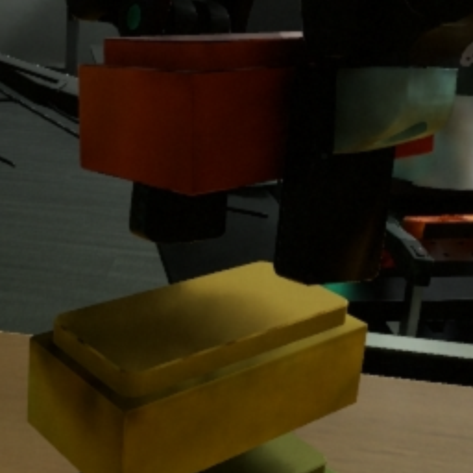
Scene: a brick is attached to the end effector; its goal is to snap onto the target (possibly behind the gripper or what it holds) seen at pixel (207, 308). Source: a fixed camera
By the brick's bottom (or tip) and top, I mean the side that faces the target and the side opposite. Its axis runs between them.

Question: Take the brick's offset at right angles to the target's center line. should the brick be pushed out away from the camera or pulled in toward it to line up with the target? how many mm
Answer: pulled in toward the camera, 1.6 mm
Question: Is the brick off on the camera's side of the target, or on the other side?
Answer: the other side
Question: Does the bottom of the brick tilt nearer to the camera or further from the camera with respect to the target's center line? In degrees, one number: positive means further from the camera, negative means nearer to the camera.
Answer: -5
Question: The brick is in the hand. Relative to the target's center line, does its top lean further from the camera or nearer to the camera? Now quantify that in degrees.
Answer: 5 degrees further
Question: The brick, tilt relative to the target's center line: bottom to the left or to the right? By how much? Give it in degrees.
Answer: 5 degrees right
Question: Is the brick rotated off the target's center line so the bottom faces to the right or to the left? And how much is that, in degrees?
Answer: 5 degrees right
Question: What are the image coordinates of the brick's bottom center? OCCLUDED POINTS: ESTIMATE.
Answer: (264, 160)
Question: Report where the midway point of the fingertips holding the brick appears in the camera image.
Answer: (247, 261)
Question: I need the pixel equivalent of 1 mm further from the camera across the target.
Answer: 2.1
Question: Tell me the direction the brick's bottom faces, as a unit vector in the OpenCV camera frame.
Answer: [0.01, 0.98, 0.18]
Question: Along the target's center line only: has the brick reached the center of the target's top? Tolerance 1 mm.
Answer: no
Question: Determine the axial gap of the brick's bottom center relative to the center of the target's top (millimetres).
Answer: 31.2
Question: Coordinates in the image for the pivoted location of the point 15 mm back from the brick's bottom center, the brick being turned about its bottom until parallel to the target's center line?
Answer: (272, 83)
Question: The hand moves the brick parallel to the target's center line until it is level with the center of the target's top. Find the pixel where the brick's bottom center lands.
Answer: (249, 309)
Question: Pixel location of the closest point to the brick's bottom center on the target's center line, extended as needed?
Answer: (220, 158)
